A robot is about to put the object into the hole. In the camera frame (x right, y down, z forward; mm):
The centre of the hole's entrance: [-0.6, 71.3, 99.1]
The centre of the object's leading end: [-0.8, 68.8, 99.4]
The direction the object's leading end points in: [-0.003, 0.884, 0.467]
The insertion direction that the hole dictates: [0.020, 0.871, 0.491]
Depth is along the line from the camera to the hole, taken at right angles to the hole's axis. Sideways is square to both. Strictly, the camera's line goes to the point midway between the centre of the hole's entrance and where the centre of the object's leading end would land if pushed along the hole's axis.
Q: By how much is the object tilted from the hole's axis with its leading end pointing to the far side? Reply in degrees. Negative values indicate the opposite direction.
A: -1

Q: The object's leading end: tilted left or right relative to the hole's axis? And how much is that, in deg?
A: Left, 1°

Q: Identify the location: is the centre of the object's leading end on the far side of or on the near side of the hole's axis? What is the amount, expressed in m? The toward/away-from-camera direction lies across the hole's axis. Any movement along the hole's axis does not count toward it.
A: Far side, 0.0016 m
